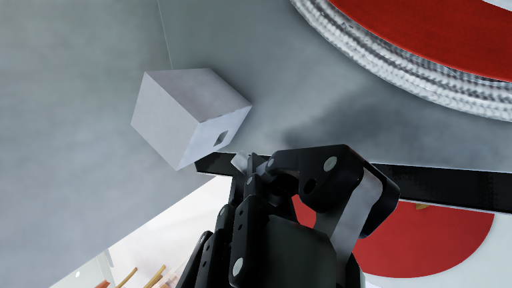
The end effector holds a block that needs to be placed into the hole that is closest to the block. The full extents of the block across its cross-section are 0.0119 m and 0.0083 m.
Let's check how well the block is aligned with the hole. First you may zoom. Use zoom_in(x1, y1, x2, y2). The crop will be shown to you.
zoom_in(180, 90, 280, 190)
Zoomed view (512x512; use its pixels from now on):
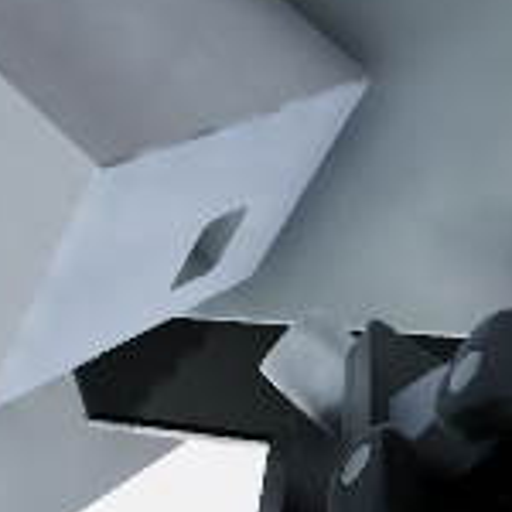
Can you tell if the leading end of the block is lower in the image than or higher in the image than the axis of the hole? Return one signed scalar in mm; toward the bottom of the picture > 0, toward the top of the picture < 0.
1.7
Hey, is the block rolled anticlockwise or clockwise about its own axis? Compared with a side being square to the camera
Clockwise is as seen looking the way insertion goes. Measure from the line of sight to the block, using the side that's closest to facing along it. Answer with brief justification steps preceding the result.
Across its leading end, its midline runs from [265, 363] to [312, 306]
Square to the camera, that would run from [261, 364] to [315, 307]
So it's rolled about 22° anticlockwise
Answer: Anticlockwise
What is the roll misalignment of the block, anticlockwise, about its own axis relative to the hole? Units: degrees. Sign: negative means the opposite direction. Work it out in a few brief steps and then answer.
Across its leading end, its midline runs from [265, 363] to [312, 306]
Matched to the hole, that would run from [270, 360] to [306, 309]
So it's rolled about 17° clockwise
Answer: -17
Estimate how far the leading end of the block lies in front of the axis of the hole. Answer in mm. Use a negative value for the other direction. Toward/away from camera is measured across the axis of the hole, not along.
2.2
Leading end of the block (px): [288, 335]
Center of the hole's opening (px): [210, 247]
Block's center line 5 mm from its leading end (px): [312, 358]
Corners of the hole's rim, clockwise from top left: [207, 222], [253, 202], [213, 270], [166, 293]
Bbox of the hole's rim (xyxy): [166, 202, 253, 293]
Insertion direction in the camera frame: [-0.73, -0.66, 0.19]
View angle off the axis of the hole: 72°
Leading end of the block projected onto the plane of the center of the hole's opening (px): [199, 252]
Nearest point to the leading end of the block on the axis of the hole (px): [298, 329]
